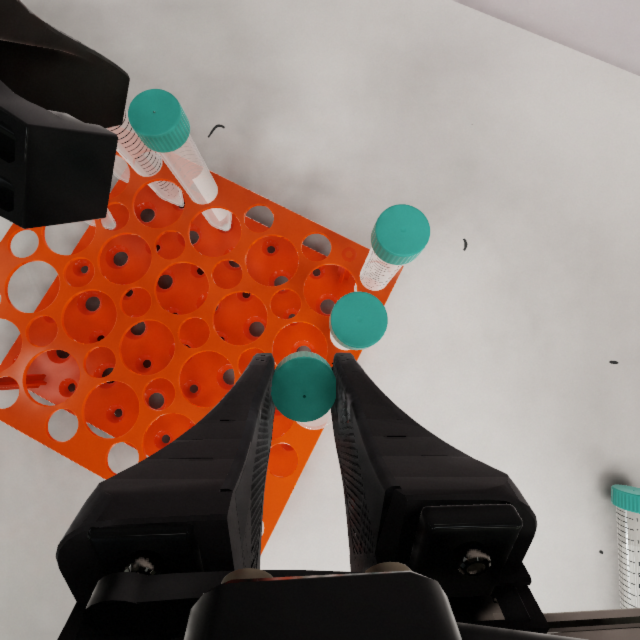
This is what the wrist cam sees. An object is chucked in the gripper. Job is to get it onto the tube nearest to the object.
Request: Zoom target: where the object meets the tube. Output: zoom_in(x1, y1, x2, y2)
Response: zoom_in(220, 270, 380, 430)
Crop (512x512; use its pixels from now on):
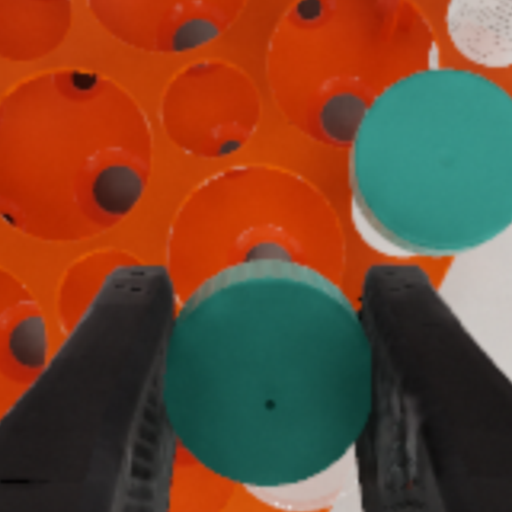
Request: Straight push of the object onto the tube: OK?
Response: No. Tilt the object's back end 4 deg left and 11 deg up in the image, pivoting on its leading end. Move the object 3.5 mm right and 8.3 mm down in the image. Then push it straight on.
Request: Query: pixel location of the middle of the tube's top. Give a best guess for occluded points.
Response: (300, 433)
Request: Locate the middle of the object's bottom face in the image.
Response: (267, 358)
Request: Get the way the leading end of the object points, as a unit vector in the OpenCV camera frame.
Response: [-0.07, -0.06, 1.00]
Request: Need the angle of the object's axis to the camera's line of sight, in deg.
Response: 14 deg
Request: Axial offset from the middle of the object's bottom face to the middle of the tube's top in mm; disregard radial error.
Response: Can't tell exactly from nearly end-on: roughly 0 to 7 mm. A look from the side would help.
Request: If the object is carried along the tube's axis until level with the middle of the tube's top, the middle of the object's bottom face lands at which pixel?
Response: (269, 357)
